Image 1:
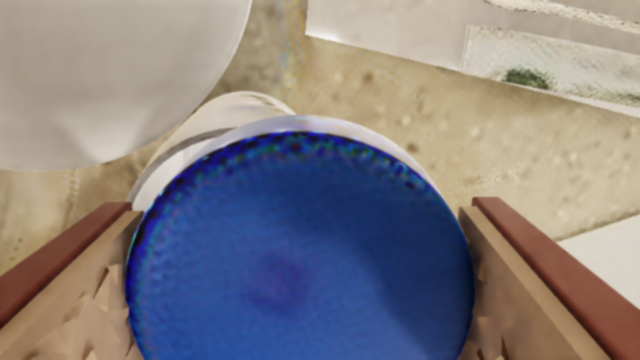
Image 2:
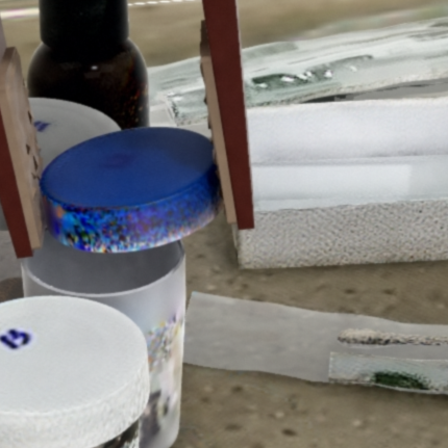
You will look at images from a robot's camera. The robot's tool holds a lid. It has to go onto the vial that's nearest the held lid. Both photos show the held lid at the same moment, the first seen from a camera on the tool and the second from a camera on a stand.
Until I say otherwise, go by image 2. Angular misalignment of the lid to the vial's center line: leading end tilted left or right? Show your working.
Leading end at (136, 208)
10 mm back along its center line: (128, 167)
If it were straight, that would be at (134, 168)
The difference has a component of 5.9 px left
At about 4.59 px/mm, that's 5.9 / 4.59 = 1.3 mm
Its back end leans asin(1.3 / 10) = 7° that way, so its leading end points right
Answer: right
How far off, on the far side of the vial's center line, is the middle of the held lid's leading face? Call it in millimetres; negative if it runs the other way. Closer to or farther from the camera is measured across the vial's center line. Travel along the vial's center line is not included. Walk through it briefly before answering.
Image 2: leading end at (136, 208), vial at (102, 251)
Image 1: leading end at (303, 265), vial at (244, 246)
Let g be the gap along the axis, d the offset away from image 2's camera, and s the offset to the right in image 2
s ≈ 8.0 mm
In image 2 it looks 9.2 mm out along the axis: 0.86 g + 0.51 d - 0.01 s = 9.2
In image 1 it looks 2.5 mm out along the axis: 0.44 g - 0.89 d - 0.13 s = 2.5
Solving: g = 10.2 mm, d = 1.0 mm
Answer: 1.0
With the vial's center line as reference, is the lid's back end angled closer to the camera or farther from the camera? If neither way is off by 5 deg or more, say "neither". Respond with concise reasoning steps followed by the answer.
If it were straight, the lid would be seen about 61° from end-on
It's seen about 63° from end-on
Its back end leans 63 - 61 = 2° farther from the camera, so its leading end points closer to the camera
Answer: neither
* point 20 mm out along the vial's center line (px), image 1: (242, 323)
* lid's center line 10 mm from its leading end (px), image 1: (300, 304)
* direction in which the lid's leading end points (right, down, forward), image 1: [0.00, -0.29, 0.96]
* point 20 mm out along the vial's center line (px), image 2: (98, 172)
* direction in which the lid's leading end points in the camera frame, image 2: [0.16, 0.86, 0.47]
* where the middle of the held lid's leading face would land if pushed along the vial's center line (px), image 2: (138, 247)
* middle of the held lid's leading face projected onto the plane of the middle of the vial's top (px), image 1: (296, 233)
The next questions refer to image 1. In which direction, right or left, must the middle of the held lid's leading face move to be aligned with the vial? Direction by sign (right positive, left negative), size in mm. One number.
-8.0
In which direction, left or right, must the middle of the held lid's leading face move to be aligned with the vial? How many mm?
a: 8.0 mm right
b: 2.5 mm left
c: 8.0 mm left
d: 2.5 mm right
c
